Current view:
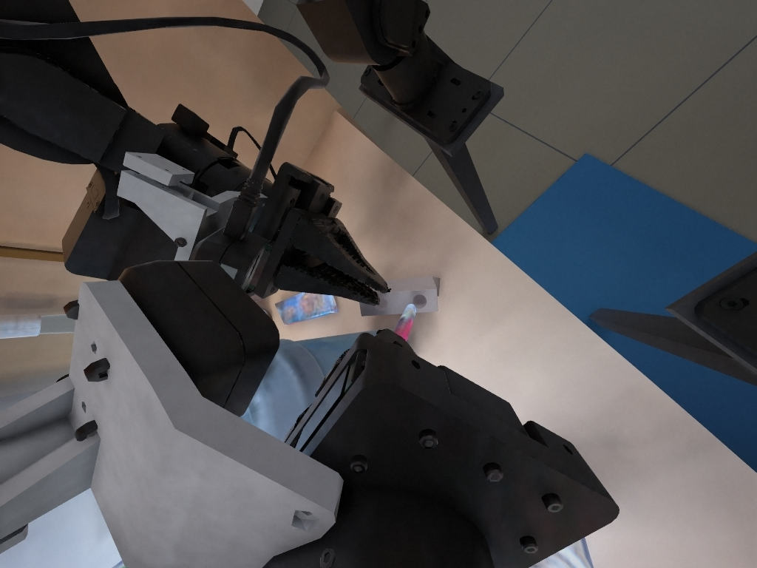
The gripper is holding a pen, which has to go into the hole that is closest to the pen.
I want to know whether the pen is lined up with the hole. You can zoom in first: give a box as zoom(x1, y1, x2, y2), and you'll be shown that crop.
zoom(380, 270, 480, 370)
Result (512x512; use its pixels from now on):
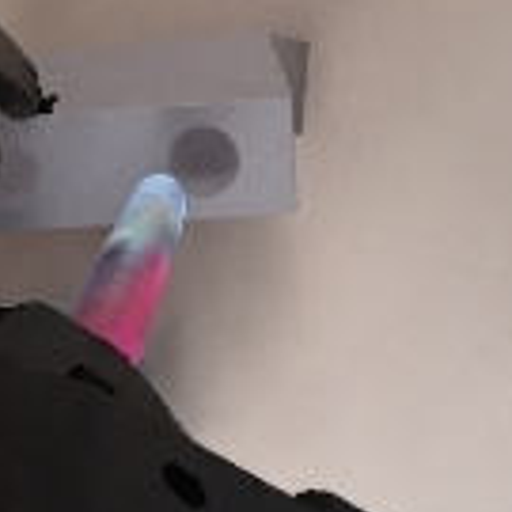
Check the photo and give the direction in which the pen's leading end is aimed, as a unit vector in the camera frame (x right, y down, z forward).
[0.26, -0.21, 0.94]
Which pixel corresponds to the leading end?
(167, 184)
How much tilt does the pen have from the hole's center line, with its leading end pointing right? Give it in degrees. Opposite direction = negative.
8
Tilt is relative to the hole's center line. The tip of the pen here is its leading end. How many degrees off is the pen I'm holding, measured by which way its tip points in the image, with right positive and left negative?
8°
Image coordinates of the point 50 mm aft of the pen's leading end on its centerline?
(128, 278)
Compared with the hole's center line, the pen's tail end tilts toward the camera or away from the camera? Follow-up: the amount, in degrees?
Toward, 7°
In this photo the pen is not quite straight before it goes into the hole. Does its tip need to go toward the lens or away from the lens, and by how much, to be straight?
Toward the lens, 7°
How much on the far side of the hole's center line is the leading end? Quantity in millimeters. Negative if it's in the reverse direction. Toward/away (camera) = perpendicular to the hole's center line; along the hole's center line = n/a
3.7
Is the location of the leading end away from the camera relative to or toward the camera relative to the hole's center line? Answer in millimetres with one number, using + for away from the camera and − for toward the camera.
3.7
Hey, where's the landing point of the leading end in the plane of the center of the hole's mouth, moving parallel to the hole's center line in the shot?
(167, 183)
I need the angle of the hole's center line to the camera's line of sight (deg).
23°
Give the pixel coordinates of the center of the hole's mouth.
(203, 162)
